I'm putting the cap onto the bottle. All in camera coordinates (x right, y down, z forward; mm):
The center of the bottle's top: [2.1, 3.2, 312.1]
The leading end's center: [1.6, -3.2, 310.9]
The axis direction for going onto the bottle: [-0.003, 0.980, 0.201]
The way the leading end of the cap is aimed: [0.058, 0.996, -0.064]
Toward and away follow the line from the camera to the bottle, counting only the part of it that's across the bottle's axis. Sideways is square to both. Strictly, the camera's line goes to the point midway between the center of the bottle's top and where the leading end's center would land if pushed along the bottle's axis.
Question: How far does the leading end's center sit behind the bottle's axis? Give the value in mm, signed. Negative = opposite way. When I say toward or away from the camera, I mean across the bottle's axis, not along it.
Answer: 0.2

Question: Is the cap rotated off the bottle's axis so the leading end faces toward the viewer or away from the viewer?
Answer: Toward

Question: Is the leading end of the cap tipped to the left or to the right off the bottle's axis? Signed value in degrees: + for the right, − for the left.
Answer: 4

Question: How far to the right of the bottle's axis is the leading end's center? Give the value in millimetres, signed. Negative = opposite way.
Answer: -0.6
